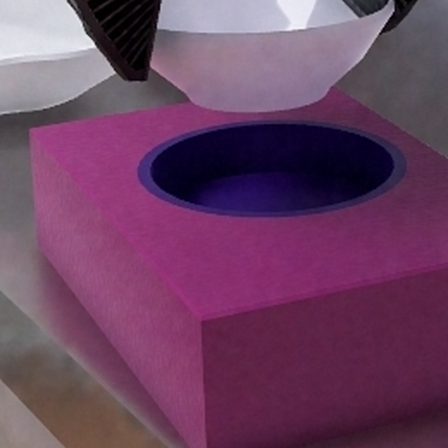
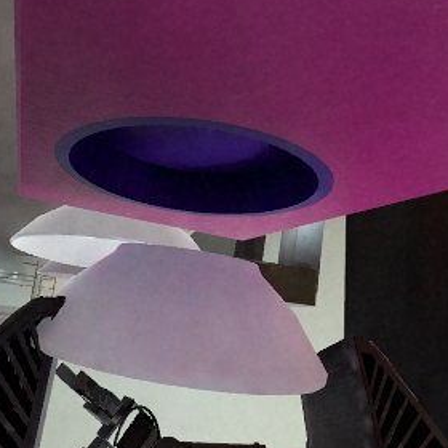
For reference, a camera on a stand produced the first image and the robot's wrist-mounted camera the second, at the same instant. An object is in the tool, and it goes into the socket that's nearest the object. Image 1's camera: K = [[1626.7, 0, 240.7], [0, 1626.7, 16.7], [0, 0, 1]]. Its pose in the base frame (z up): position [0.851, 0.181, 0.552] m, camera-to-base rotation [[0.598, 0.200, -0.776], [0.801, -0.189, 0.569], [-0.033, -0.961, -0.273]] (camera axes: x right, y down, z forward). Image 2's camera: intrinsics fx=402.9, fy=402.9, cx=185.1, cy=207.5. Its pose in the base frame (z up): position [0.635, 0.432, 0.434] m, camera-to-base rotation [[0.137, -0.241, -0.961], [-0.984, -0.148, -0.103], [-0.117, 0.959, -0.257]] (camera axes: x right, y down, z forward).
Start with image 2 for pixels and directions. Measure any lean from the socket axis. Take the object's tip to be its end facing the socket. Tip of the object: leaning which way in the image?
Right

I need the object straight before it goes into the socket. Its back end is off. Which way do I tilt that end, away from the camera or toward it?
Toward the camera.

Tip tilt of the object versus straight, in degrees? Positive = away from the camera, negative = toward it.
-2.9°

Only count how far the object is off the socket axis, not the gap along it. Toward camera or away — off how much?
3 mm away from the camera.

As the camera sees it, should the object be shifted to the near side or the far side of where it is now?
the near side

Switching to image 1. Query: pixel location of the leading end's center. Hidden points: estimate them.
(258, 93)

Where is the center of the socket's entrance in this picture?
(271, 164)

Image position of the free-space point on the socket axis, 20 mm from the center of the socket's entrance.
(269, 91)

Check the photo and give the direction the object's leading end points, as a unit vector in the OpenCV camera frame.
[0.04, 0.98, 0.21]

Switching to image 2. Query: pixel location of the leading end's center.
(188, 256)

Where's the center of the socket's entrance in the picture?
(191, 181)

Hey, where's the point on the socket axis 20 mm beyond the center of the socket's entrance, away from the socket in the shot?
(182, 257)

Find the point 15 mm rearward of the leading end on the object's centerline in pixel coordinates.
(179, 316)

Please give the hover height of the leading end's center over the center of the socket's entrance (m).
0.019

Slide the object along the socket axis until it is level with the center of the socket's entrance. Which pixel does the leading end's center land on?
(196, 185)

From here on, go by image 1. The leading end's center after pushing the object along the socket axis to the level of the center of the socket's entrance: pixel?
(260, 163)
